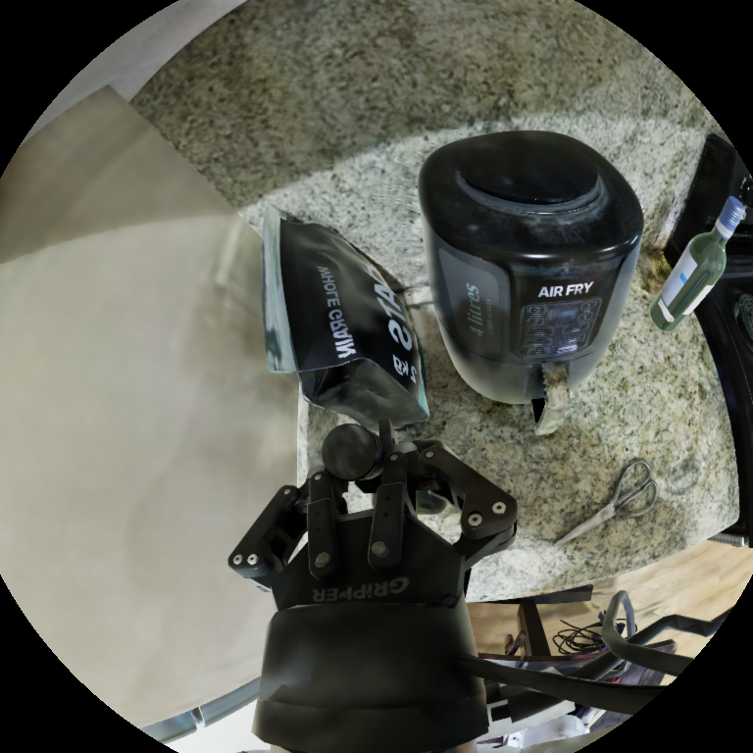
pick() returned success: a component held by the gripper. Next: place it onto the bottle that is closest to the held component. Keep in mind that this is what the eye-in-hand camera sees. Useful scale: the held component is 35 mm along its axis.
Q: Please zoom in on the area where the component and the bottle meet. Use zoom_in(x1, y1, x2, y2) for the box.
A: zoom_in(290, 380, 430, 520)
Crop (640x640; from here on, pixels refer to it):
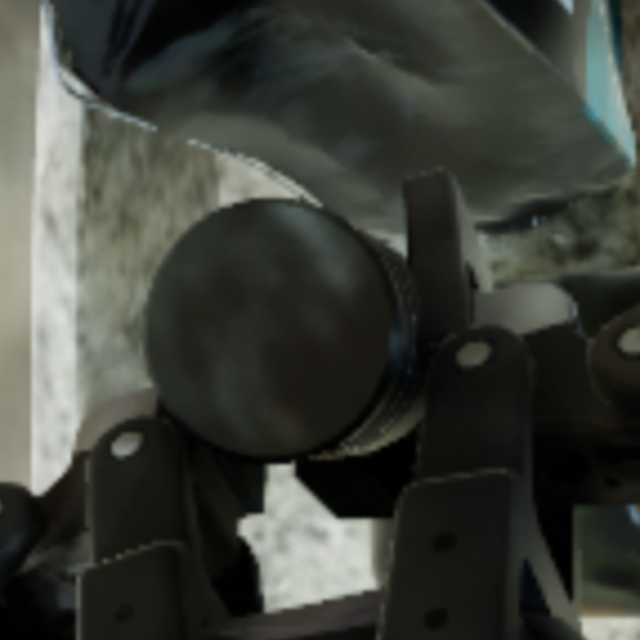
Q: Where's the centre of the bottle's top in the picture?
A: (365, 440)
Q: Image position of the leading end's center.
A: (339, 344)
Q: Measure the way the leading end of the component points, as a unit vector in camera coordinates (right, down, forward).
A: [0.19, 0.31, 0.93]
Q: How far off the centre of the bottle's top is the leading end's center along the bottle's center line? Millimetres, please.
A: 15.8 mm
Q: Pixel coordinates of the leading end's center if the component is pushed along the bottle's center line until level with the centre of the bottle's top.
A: (381, 353)
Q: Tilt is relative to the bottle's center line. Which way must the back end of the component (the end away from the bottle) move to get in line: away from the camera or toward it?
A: Away from the camera
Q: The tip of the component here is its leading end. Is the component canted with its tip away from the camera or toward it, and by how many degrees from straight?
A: Tip away from the camera, 10°
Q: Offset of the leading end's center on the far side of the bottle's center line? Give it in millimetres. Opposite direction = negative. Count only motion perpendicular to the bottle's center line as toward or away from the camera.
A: -0.7
